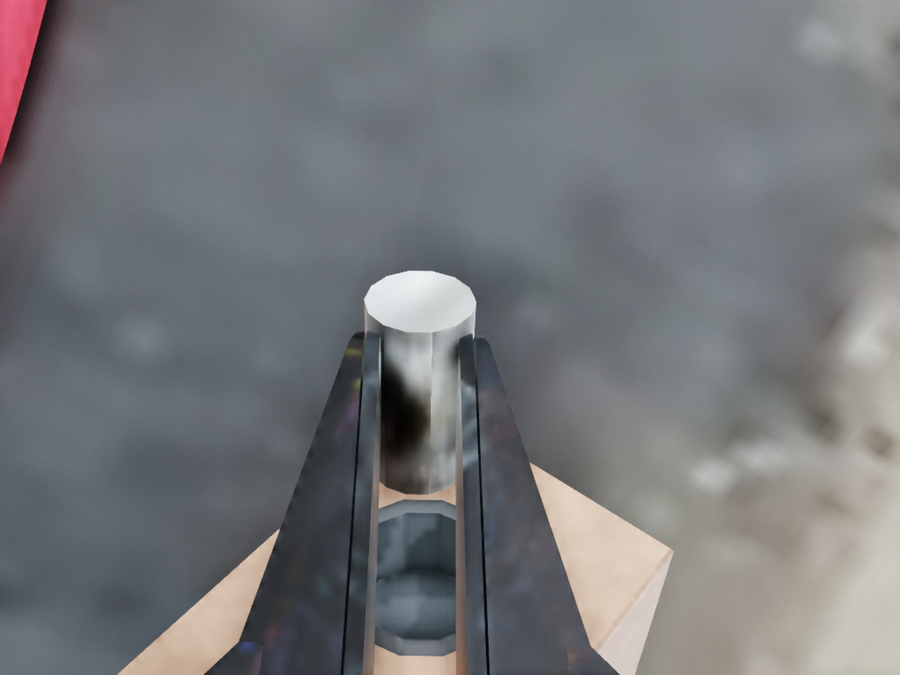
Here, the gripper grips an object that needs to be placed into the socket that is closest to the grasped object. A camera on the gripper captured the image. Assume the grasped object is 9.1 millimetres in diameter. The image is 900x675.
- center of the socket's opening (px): x=422, y=573
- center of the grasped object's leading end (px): x=418, y=460
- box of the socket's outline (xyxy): [348, 512, 495, 639]
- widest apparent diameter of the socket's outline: 147 px
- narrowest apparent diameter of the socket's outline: 127 px
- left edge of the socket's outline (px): x=347, y=572
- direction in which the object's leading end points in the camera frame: [-0.03, 0.81, 0.59]
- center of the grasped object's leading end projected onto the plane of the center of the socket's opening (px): x=417, y=551
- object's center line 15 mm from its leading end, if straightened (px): x=419, y=344
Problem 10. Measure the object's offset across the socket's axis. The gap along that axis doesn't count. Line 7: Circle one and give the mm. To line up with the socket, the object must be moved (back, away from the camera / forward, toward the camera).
Forward, toward the camera, 3 mm
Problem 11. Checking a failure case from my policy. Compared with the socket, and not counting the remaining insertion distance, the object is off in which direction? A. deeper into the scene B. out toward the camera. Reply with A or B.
A
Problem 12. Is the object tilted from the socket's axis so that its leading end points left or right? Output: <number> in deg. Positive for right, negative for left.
0
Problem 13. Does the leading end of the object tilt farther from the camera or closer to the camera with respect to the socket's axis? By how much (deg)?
closer, 9 degrees
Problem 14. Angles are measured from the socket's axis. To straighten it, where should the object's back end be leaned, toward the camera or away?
It should be leaned toward the camera.
